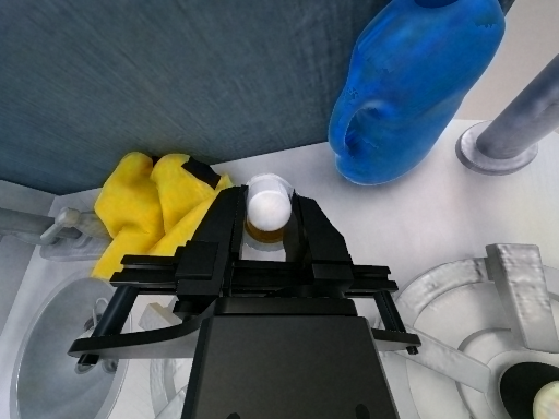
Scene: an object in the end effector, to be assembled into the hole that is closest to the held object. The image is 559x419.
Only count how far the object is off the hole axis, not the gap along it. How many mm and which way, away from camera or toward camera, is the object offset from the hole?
14 mm toward the camera.
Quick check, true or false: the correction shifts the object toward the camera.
False
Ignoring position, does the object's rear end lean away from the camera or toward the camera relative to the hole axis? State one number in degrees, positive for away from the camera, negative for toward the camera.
6
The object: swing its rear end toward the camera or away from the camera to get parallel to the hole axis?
Toward
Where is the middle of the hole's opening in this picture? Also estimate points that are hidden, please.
(270, 218)
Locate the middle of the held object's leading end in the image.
(266, 195)
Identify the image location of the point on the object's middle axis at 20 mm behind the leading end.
(269, 209)
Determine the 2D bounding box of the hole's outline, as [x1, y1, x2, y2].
[246, 195, 293, 239]
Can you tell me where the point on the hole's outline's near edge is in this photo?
(266, 195)
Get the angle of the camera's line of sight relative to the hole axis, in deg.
19°
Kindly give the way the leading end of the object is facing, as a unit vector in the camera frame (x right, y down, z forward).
[-0.12, -0.38, 0.92]
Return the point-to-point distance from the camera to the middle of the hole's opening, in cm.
11.3 cm
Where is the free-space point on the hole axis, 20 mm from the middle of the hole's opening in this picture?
(272, 231)
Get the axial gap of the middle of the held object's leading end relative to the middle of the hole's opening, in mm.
2 mm
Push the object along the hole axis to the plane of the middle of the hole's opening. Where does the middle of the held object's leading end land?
(266, 194)
